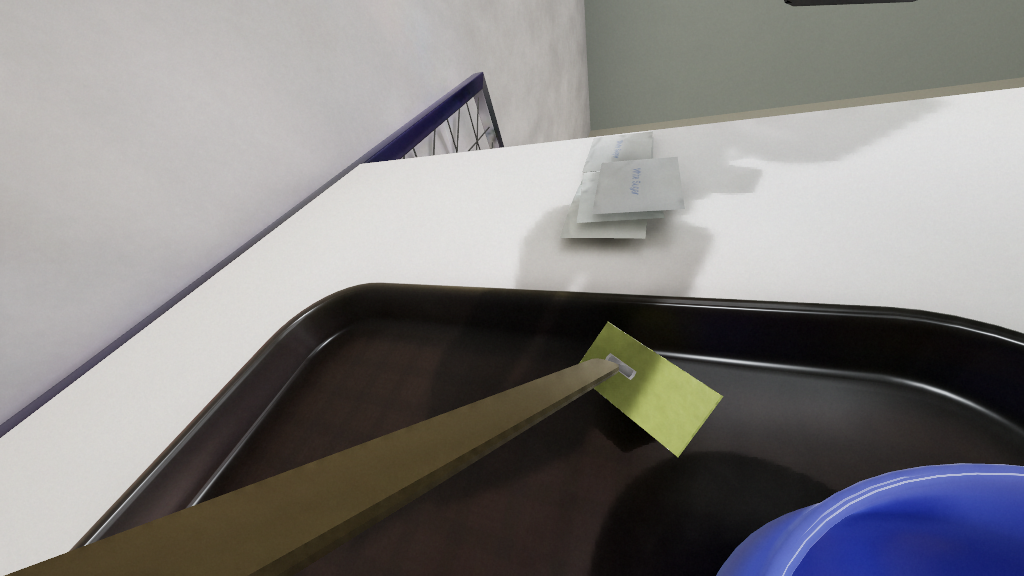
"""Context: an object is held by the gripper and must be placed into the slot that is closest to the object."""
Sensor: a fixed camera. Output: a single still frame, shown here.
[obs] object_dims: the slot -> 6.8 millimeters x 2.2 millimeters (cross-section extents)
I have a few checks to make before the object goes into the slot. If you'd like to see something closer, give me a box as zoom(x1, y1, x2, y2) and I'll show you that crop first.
zoom(570, 310, 670, 410)
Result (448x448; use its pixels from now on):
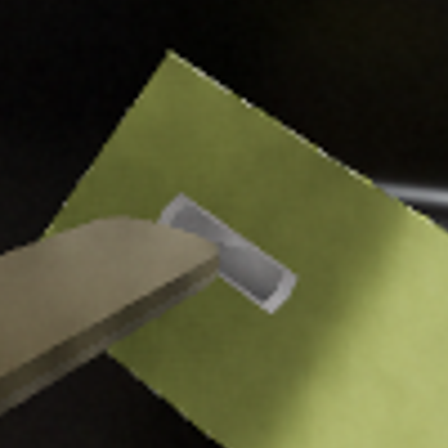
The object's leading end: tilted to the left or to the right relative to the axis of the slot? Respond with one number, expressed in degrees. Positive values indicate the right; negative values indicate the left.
4
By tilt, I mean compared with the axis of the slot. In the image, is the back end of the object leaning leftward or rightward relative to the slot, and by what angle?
Leftward, 4°
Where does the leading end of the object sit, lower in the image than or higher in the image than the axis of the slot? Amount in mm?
0.0 mm
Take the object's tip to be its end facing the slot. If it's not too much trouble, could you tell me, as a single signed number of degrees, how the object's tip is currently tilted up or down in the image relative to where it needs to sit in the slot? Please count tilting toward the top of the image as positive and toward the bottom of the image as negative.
+10°
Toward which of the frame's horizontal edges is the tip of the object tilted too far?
Toward the top edge
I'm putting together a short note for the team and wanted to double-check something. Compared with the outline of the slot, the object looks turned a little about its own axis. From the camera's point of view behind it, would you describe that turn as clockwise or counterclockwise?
Counterclockwise
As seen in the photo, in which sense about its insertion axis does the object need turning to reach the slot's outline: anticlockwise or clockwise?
clockwise
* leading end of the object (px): [173, 241]
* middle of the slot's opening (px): [224, 251]
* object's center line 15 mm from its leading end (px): [70, 290]
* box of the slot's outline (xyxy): [163, 200, 288, 305]
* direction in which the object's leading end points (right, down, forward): [0.55, 0.08, 0.83]
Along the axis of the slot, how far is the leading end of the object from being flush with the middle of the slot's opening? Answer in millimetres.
Hard to tell when looking along the axis: roughly 6 to 17 mm. A look from the side would help.
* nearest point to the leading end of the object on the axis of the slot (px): [174, 242]
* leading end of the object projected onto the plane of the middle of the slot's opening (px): [223, 250]
